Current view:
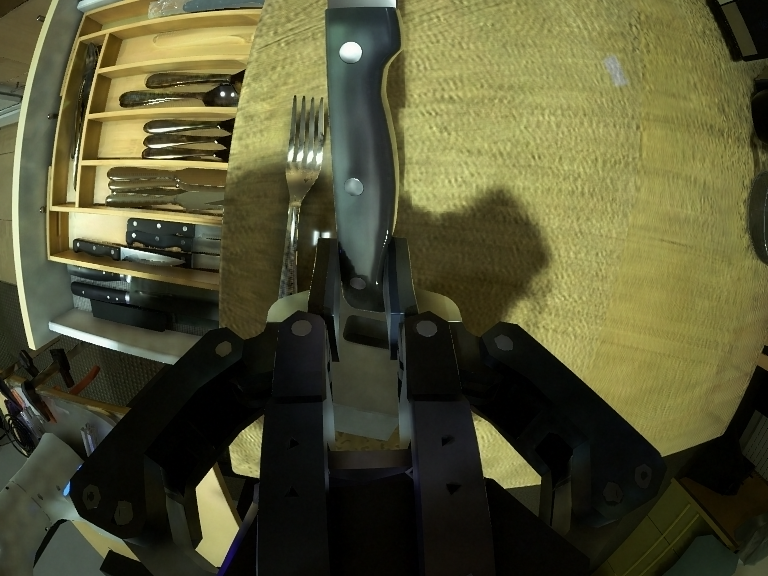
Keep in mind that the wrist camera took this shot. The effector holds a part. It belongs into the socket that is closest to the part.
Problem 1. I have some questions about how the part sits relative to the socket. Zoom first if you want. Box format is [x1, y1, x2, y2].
[210, 100, 480, 370]
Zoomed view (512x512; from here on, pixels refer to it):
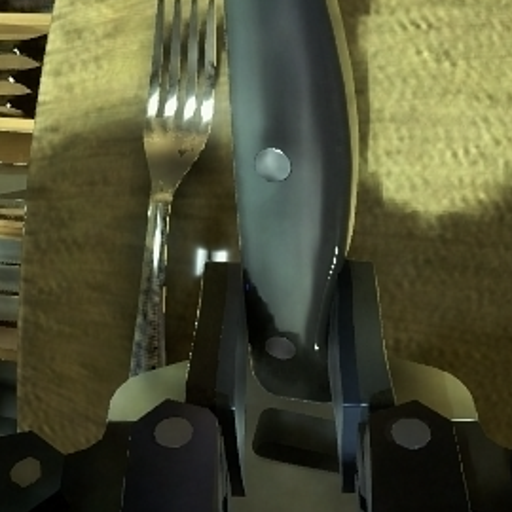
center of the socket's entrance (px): [305, 440]
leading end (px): [305, 386]
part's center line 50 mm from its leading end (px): [301, 180]
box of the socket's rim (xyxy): [248, 405, 358, 476]
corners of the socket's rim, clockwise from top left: [262, 405], [358, 425], [350, 476], [248, 455]
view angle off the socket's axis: 33.3°
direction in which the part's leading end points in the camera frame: [-0.01, 0.71, 0.70]
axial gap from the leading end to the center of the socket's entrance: 24.9 mm
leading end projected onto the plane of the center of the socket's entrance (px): [294, 447]
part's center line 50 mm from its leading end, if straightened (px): [341, 197]
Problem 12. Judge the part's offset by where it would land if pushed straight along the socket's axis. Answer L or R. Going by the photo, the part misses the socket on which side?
L
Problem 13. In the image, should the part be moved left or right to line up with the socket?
Right
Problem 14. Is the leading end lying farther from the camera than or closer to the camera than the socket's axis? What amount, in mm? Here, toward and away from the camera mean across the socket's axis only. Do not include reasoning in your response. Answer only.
closer, 2.8 mm
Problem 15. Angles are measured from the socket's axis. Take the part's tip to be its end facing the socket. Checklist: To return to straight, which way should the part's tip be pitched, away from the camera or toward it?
The tip should be pitched 4.0° away from the camera.
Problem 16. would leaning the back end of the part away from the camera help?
no
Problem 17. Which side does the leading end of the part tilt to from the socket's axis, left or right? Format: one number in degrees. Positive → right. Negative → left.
8.2
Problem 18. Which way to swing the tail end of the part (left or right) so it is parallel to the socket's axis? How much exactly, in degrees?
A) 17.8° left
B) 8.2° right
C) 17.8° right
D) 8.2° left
B
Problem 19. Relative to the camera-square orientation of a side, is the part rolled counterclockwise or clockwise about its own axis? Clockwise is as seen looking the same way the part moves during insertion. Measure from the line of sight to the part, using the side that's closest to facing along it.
clockwise
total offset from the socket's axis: 3.7 mm
